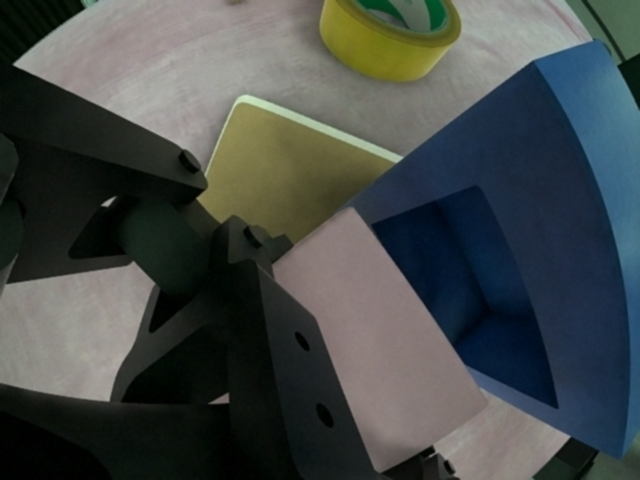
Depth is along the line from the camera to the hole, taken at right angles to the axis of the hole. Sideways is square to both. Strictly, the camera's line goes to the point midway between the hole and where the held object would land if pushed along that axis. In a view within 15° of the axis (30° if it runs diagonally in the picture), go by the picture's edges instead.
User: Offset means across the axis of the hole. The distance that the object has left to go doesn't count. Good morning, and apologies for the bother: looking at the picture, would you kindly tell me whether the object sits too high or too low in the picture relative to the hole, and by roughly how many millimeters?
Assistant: Too high, by 15 mm
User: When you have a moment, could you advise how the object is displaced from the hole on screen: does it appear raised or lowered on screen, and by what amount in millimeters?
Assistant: Raised, 15 mm
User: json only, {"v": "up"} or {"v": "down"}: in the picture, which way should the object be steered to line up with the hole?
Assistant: {"v": "down"}
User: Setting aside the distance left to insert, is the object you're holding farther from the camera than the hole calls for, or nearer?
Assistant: Farther
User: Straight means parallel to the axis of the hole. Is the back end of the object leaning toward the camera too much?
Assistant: No
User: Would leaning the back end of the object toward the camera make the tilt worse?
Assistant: No
